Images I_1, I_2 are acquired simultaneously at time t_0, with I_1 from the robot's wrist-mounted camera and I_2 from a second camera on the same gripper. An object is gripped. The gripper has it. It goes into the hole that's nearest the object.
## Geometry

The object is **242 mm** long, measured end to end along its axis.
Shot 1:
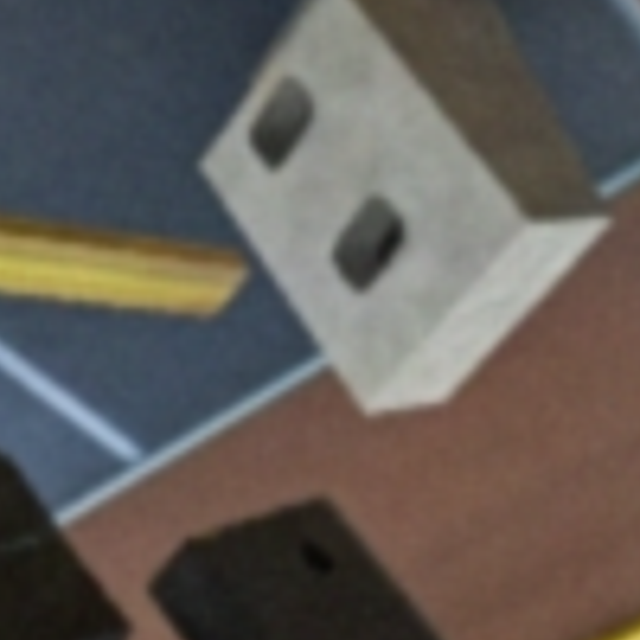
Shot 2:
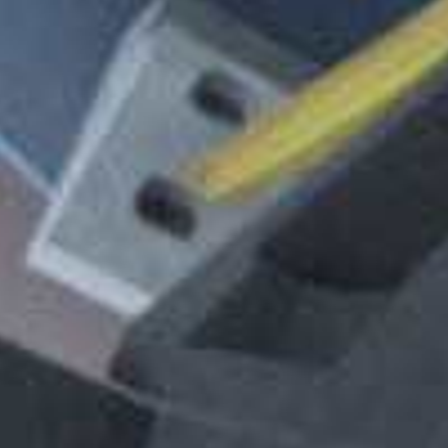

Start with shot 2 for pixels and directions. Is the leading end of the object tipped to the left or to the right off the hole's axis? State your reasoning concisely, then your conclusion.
Leading end at (210, 186)
50 mm back along its center line: (360, 90)
If it were straight, that would be at (319, 104)
The difference has a component of 42.8 px to the right
At about 6.37 px/mm, that's 42.8 / 6.37 = 6.7 mm
Its rear end leans asin(6.7 / 50) = 8° that way, so its leading end points to the left
Final answer: Left

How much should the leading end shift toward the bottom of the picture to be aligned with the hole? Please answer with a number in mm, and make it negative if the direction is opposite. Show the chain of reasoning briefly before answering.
Leading end at (210, 186), hole at (173, 207)
Gap along the axis ≈ 33.2 mm
Pushed straight in, it lands at (158, 226)
Its miss has a component of 20.4 px toward the bottom of the picture
Scale that way ≈ 4.92 px/mm
Offset = 20.4 / 4.92 = 4.1 mm
Final answer: -4.1

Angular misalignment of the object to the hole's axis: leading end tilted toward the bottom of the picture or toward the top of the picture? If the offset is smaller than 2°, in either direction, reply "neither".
Down
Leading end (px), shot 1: (223, 283)
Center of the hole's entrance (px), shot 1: (367, 243)
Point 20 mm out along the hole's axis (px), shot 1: (276, 249)
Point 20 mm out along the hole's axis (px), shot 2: (203, 183)
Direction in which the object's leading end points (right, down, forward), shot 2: [-0.57, 0.38, 0.73]
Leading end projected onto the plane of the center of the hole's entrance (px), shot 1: (381, 271)
